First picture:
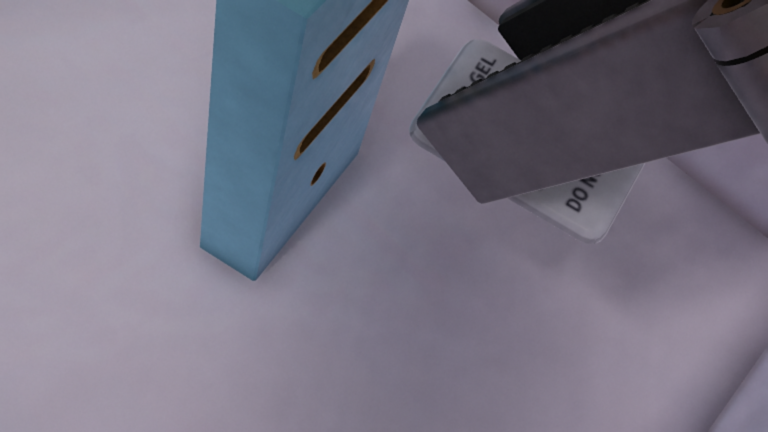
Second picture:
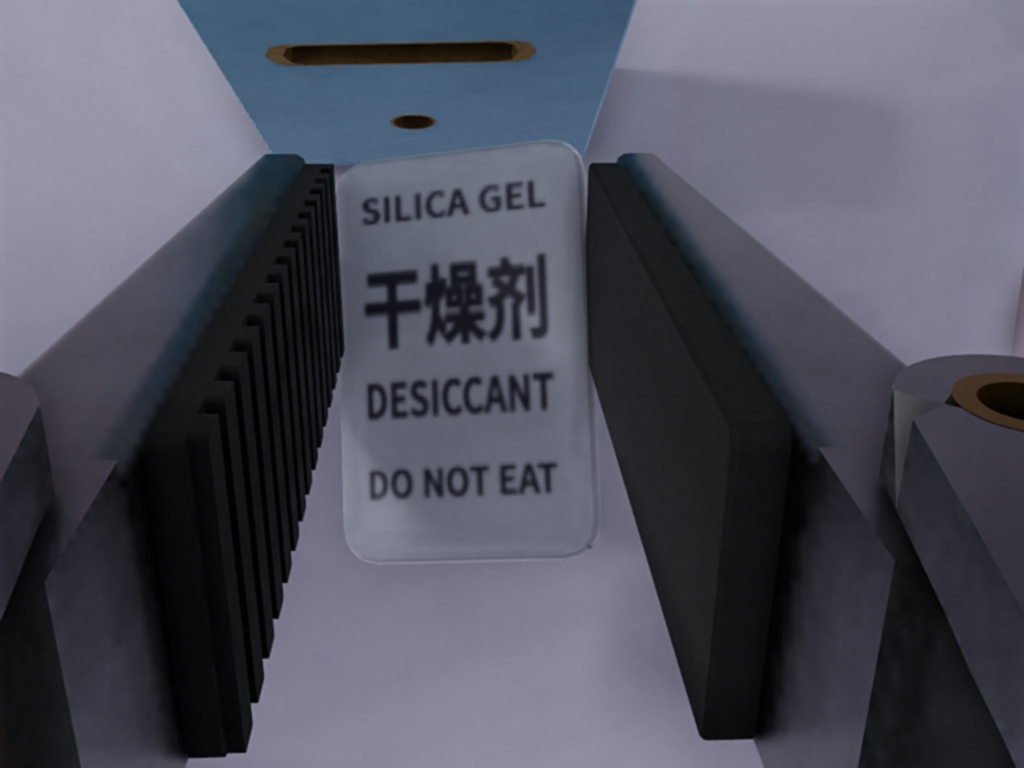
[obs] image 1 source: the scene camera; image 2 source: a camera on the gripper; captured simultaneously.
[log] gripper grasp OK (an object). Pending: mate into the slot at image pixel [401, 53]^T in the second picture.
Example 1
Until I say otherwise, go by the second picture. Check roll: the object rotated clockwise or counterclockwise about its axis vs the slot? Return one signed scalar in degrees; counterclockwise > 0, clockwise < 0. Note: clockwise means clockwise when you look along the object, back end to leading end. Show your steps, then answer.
Across its leading end, its midline runs from (345, 163) to (572, 136)
Matched to the slot, that would run from (337, 153) to (574, 147)
So it's rolled about 16° counterclockwise
So: +16

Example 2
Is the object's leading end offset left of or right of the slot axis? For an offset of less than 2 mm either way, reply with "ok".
Right

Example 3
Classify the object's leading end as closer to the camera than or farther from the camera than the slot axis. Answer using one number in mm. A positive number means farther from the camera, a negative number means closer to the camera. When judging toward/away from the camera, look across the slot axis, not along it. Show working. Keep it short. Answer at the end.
The second picture: leading end at (456, 150), slot at (401, 53)
The first picture: leading end at (437, 83), slot at (336, 107)
Let g be the gap along the axis, d the offset away from the second picture's camera, and s the offset to the right in the second picture
s ≈ 6.2 mm
In the second picture it looks 10.2 mm out along the axis: 0.93 g + 0.38 d - 0.01 s = 10.2
In the first picture it looks -15.3 mm across the axis (down is positive): 0.65 d - 0.76 s = -15.3
Solving: g = 17.7 mm, d = -16.3 mm
So: -16.3

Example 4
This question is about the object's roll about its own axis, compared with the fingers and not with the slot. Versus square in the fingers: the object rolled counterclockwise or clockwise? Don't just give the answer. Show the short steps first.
Across its leading end, its midline runs from (345, 163) to (572, 136)
Square in the fingers, that would run from (337, 152) to (574, 147)
So it's rolled about 17° counterclockwise
So: Counterclockwise

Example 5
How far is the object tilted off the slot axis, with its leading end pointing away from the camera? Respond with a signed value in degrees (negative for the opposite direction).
+1

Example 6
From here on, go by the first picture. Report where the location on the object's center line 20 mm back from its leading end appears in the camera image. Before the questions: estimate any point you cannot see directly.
(520, 131)

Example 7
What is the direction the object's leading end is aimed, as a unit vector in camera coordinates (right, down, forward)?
[-0.85, -0.52, 0.11]

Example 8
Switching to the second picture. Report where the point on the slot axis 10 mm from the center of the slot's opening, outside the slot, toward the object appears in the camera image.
(403, 130)

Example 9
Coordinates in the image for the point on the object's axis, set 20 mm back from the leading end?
(462, 328)

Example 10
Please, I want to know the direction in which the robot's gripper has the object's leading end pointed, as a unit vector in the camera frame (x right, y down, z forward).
[-0.04, -0.99, 0.10]

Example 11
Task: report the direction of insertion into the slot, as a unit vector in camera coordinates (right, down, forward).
[-0.03, -1.00, 0.09]

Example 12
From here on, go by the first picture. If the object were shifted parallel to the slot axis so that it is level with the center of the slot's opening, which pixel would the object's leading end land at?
(366, 40)

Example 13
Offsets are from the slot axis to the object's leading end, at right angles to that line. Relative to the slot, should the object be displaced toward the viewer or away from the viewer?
Away from the viewer

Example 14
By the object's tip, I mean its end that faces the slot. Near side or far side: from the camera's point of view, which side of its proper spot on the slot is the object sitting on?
Near side
